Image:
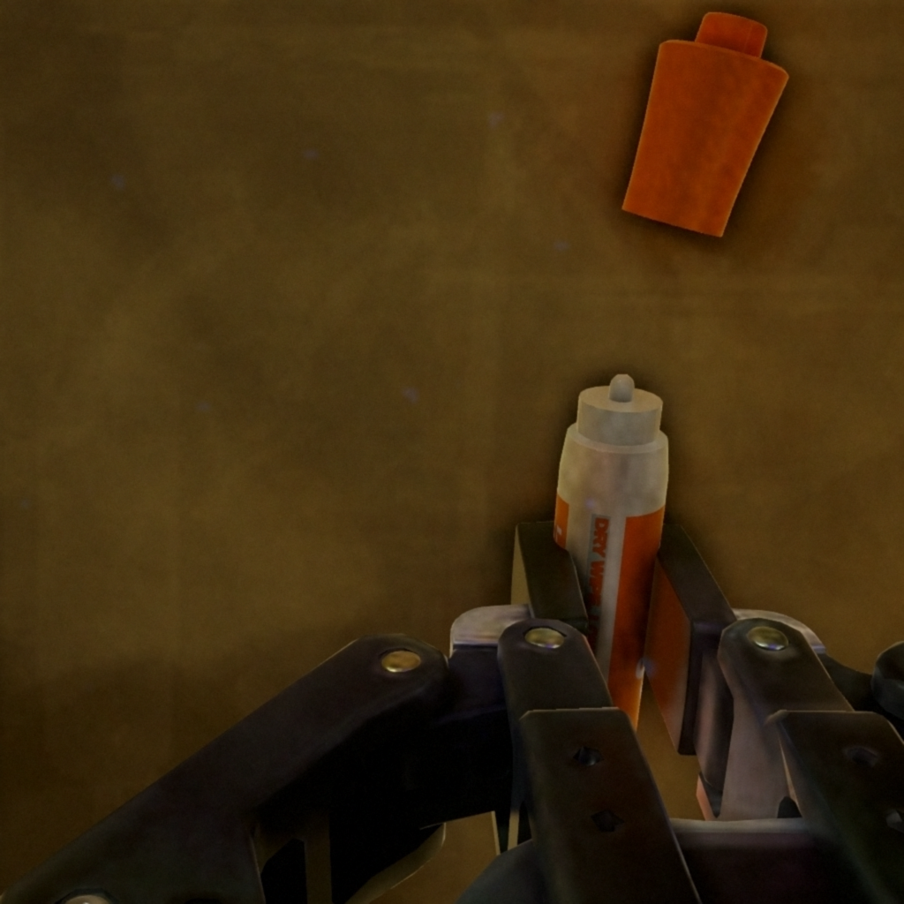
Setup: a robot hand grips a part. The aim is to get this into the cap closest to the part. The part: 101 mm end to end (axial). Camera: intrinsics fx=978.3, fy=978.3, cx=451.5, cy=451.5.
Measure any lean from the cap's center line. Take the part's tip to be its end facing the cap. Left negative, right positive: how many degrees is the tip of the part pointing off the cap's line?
-11°
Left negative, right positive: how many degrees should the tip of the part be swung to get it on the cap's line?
11°
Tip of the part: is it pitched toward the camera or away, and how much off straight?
Toward, 6°
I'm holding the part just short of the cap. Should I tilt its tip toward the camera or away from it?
Away from the camera.
